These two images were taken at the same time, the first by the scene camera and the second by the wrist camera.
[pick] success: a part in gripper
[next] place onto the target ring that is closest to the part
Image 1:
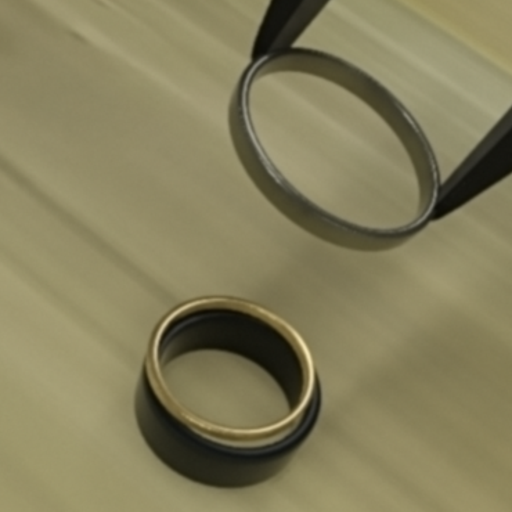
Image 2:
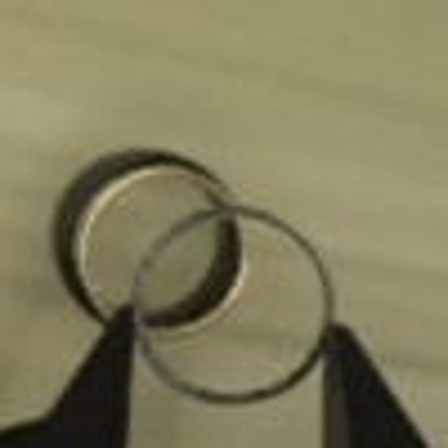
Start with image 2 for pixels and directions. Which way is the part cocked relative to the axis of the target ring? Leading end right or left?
right

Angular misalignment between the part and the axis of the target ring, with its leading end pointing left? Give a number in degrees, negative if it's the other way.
-12

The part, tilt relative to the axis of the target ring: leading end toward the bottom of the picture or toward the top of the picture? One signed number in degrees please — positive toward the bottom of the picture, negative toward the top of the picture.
6
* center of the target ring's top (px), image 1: (235, 359)
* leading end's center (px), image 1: (333, 154)
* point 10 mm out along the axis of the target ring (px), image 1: (258, 308)
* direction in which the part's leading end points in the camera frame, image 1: [-0.48, 0.45, 0.75]
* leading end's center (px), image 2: (232, 305)
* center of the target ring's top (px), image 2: (167, 254)
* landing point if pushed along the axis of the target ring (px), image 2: (164, 256)
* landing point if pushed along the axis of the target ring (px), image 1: (238, 359)

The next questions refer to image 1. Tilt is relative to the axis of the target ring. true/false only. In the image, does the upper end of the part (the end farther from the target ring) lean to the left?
false

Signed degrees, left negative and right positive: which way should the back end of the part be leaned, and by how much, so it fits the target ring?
-12°
